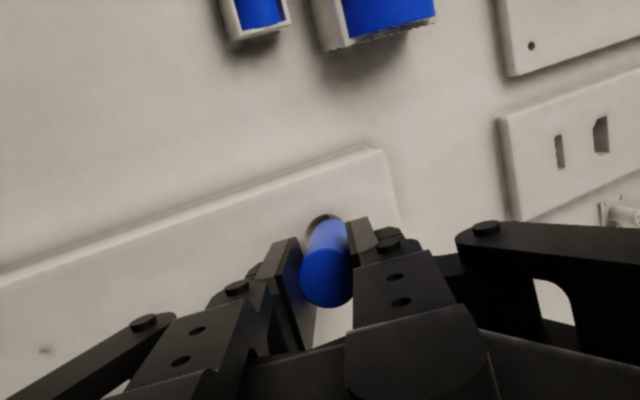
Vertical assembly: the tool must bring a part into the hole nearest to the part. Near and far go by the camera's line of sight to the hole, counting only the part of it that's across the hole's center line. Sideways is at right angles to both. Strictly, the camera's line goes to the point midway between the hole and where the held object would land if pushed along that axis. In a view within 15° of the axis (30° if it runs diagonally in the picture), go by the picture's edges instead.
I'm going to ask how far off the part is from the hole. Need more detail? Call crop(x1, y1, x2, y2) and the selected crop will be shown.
crop(270, 140, 500, 370)
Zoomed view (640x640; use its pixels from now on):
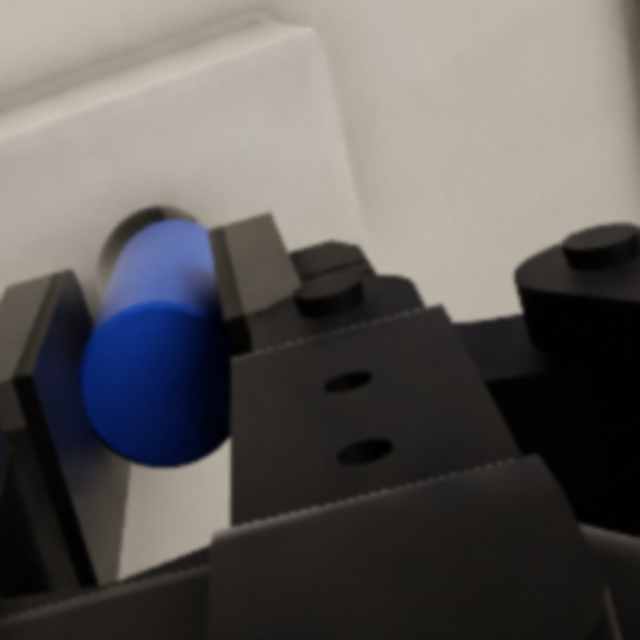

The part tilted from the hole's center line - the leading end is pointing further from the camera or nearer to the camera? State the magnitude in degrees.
24.9° further

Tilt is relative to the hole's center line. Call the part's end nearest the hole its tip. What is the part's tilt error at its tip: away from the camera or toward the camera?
The tip is off by 24.9° away from the camera.

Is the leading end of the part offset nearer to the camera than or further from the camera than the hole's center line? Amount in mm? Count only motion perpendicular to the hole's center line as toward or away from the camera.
0.3 mm nearer

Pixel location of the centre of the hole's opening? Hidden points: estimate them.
(156, 270)

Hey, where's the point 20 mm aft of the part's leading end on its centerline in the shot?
(171, 315)

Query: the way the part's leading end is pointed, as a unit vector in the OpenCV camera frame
[0.05, -0.12, 0.99]

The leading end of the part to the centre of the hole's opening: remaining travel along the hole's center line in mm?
6.4 mm

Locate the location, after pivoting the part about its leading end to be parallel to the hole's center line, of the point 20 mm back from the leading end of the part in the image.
(251, 323)

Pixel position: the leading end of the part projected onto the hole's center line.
(177, 282)

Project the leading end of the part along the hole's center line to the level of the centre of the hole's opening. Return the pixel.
(155, 268)

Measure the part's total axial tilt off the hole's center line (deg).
27.0
